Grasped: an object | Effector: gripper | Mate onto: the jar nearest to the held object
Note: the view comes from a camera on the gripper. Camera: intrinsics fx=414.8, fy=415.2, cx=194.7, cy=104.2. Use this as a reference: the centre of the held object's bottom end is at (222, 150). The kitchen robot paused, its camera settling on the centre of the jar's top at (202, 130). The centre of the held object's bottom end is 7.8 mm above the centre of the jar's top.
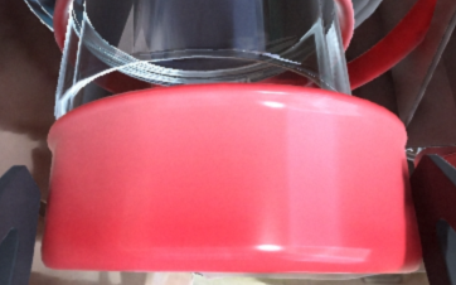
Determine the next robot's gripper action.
Tilt the object's rear end 4° to the near side, pivoting on its leading end. Shift the object 6.7 mm left and 2.2 mm to the far side. Then push it straight on.
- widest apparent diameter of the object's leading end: 355 px
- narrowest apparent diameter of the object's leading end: 100 px
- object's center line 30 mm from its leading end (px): (223, 245)
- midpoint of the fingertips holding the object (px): (221, 173)
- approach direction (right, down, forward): [0.01, -0.90, 0.43]
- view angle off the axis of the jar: 68°
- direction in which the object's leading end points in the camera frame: [0.01, -0.93, 0.36]
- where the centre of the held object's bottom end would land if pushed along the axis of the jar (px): (221, 128)
